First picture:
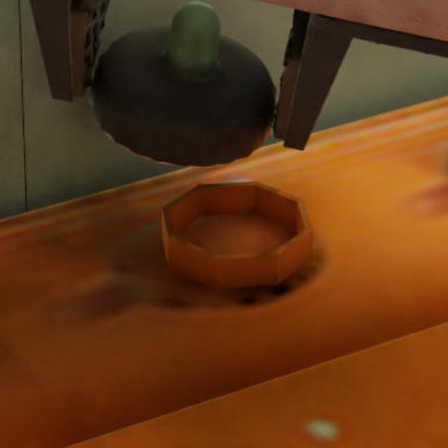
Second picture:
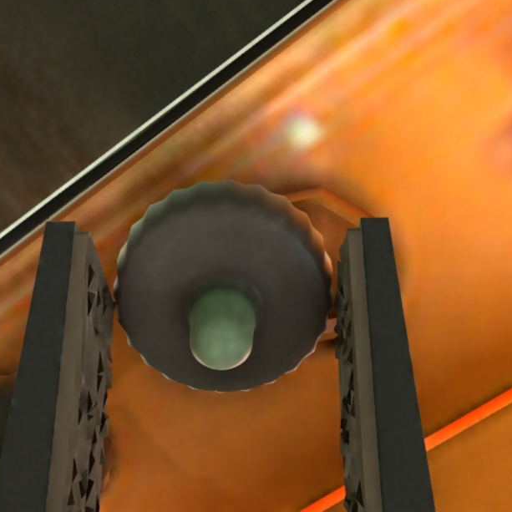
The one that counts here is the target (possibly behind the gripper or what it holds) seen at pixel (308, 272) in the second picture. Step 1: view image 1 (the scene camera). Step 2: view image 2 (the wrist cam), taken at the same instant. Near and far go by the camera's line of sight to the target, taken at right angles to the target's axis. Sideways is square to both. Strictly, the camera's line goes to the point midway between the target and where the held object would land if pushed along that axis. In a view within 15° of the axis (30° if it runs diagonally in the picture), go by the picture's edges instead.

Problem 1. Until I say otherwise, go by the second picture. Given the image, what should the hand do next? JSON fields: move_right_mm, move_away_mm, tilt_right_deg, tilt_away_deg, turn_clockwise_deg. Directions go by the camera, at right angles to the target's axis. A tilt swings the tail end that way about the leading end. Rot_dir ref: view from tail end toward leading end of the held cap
{"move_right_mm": 13.4, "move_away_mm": 1.2, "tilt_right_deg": -10, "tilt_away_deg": -1, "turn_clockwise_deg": 0}
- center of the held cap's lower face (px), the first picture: [180, 115]
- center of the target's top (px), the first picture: [236, 219]
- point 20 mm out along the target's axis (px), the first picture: [238, 129]
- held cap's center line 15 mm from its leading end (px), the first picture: [191, 51]
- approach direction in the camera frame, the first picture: [-0.03, 0.86, 0.51]
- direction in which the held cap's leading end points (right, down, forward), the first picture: [-0.18, 0.79, 0.58]
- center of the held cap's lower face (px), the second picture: [225, 277]
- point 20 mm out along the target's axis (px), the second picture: [296, 315]
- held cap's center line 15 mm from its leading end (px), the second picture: [222, 320]
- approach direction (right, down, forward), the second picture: [0.10, -0.33, 0.94]
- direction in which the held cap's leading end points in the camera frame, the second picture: [-0.06, -0.41, 0.91]
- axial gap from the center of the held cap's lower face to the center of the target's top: 19.0 mm
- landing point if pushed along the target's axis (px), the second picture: [245, 240]
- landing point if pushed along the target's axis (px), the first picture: [180, 199]
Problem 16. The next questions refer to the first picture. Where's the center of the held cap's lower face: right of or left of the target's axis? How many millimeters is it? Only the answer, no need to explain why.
11.2 mm left
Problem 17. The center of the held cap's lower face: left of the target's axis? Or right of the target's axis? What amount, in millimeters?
11.2 mm left
